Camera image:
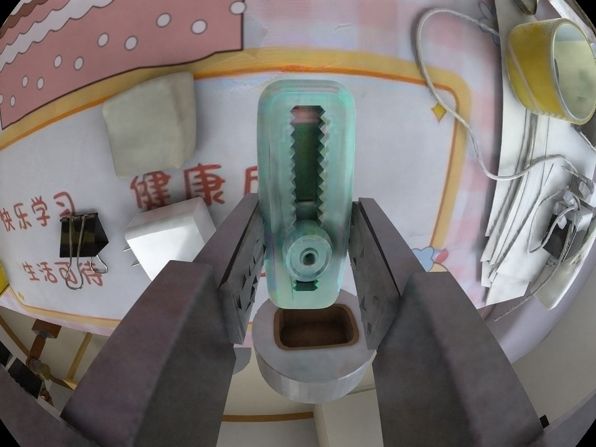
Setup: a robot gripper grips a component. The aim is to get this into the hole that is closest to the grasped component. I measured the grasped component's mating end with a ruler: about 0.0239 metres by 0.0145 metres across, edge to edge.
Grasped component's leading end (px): (303, 300)
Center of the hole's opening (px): (315, 325)
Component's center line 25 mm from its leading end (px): (304, 241)
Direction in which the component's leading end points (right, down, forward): [0.00, 0.88, 0.48]
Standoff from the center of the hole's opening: 14.9 mm
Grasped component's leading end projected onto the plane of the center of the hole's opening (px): (302, 325)
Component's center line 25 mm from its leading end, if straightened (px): (305, 241)
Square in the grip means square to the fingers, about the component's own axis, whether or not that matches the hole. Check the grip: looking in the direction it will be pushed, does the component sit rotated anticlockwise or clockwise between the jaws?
It sits rotated anticlockwise between the jaws.
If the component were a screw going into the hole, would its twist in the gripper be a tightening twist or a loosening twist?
It would be a loosening twist of 5 degrees.
